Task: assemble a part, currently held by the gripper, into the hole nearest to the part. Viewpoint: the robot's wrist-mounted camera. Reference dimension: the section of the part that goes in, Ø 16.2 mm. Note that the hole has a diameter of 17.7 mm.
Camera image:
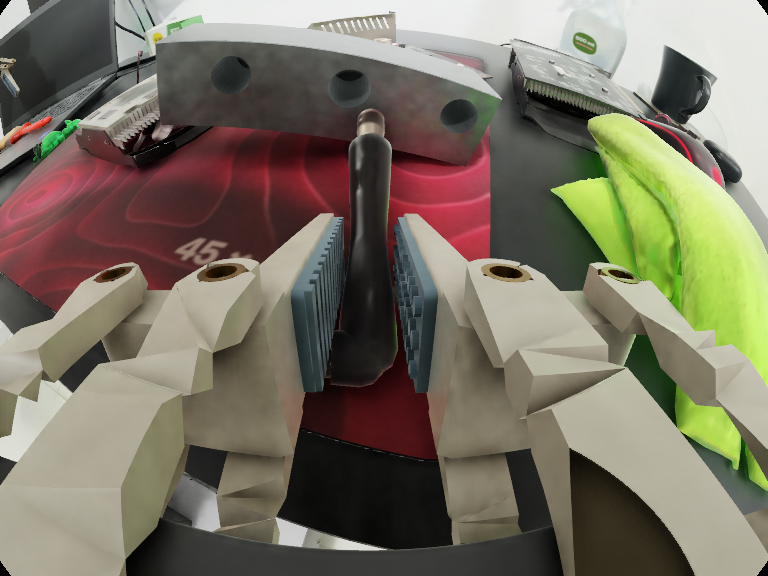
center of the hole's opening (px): (349, 89)
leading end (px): (371, 117)
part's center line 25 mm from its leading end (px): (369, 152)
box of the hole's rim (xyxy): [327, 69, 370, 107]
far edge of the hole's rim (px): (350, 107)
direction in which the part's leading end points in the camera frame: [0.00, -0.89, 0.45]
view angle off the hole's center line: 19.9 degrees
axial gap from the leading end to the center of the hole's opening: 0.0027 m
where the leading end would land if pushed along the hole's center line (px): (370, 114)

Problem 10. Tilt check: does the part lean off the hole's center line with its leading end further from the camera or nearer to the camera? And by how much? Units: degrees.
nearer, 8.1 degrees

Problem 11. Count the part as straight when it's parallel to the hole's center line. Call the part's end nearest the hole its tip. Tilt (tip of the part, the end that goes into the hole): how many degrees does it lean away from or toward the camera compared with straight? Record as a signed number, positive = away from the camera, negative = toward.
-8.1°

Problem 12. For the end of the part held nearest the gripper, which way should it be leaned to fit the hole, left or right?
right

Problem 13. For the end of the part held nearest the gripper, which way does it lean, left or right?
left

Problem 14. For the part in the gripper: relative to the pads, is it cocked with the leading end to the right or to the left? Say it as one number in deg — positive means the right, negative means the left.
+0.6

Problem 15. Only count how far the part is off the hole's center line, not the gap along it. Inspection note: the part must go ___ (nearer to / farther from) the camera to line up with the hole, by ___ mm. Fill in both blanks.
Nearer to, 13.0 mm

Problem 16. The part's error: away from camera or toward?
Away from the camera.
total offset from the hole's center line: 0.0154 m
